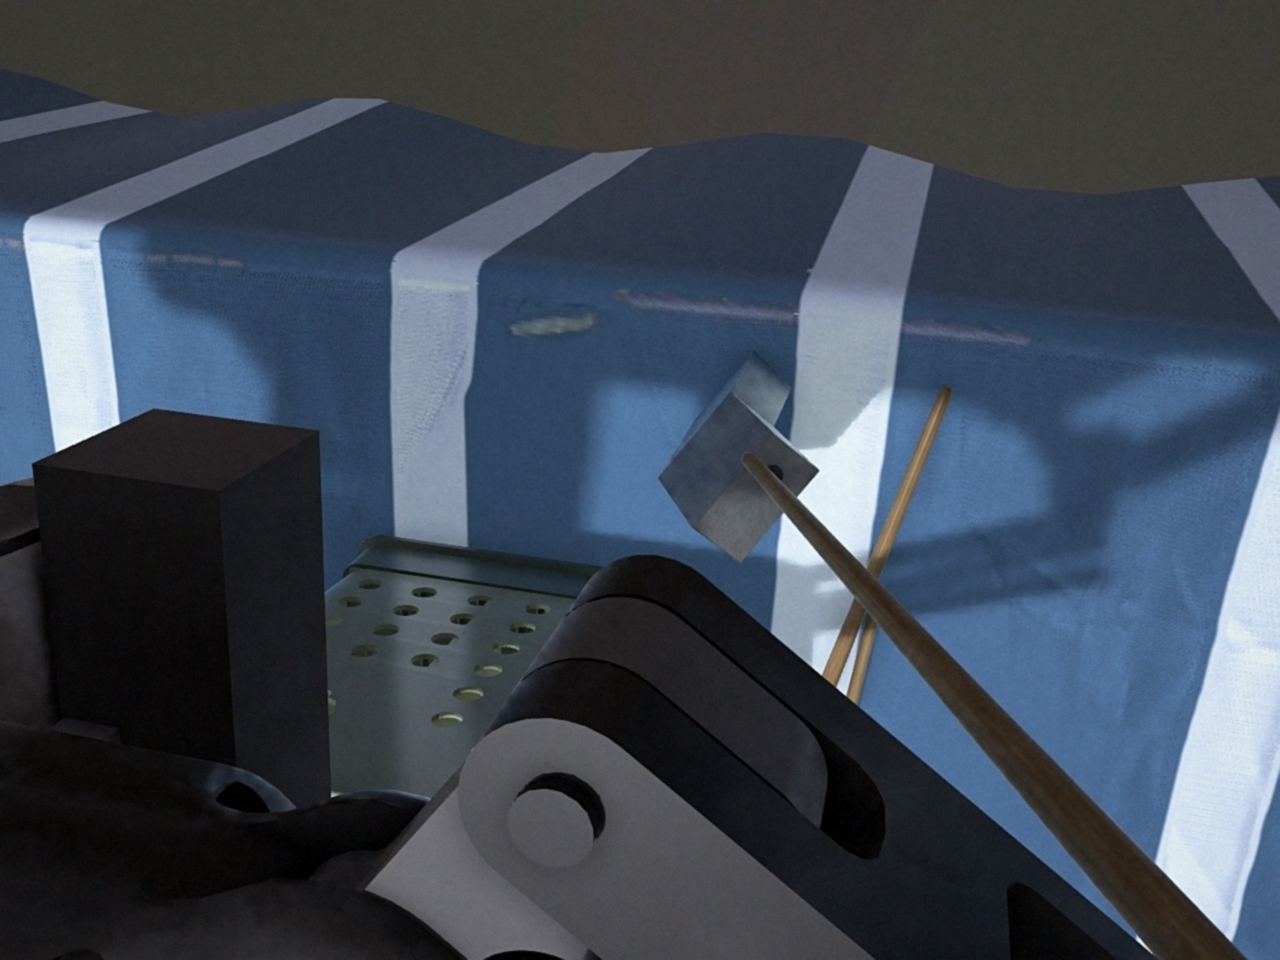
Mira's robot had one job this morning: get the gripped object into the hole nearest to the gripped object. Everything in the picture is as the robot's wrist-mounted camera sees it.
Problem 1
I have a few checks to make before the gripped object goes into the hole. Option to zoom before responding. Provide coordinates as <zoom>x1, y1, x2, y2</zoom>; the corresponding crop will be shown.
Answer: <zoom>670, 380, 820, 530</zoom>
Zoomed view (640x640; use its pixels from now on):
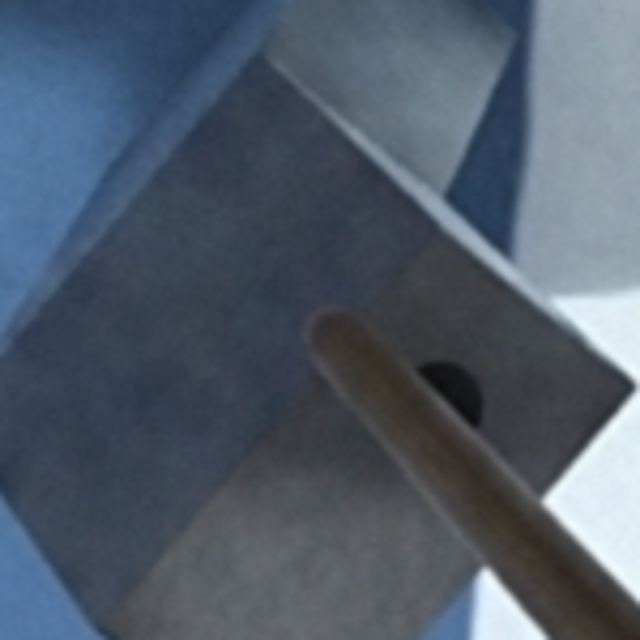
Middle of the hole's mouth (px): (435, 408)
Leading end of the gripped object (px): (327, 327)
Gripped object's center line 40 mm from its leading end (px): (557, 582)
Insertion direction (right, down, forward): [-0.22, -0.34, 0.92]
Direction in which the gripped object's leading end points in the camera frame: [-0.22, -0.34, 0.91]
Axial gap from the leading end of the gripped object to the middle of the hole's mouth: 1.5 mm
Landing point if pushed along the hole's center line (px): (319, 319)
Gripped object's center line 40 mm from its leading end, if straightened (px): (559, 578)
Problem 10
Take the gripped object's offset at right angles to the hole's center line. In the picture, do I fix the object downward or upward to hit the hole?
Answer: Fix it downward in the picture.
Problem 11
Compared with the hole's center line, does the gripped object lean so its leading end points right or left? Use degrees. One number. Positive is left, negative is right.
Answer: 0
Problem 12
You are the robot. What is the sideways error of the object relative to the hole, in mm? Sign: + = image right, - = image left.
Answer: -7.4 mm
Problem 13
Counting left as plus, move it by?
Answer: -7.4 mm
